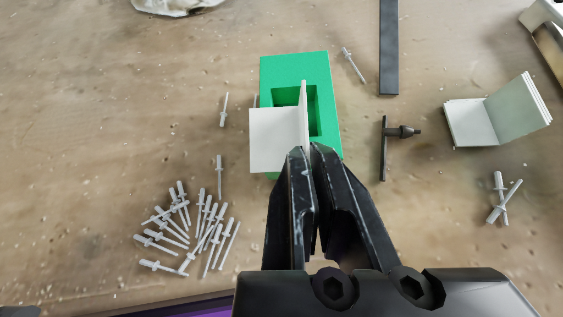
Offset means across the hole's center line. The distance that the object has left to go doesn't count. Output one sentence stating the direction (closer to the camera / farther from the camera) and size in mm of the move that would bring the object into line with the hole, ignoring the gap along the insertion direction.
Move it 24 mm farther from the camera.

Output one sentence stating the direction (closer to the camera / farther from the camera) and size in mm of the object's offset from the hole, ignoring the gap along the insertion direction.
The object is 24 mm closer to the camera.

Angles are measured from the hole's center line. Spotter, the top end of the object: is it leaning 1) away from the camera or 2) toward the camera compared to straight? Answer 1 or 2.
2

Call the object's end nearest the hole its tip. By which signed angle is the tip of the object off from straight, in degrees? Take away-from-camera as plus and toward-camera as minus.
+12°

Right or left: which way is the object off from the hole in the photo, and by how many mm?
Left, 15 mm

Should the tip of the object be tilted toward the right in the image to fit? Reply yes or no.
yes

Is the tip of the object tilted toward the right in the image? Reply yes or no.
no
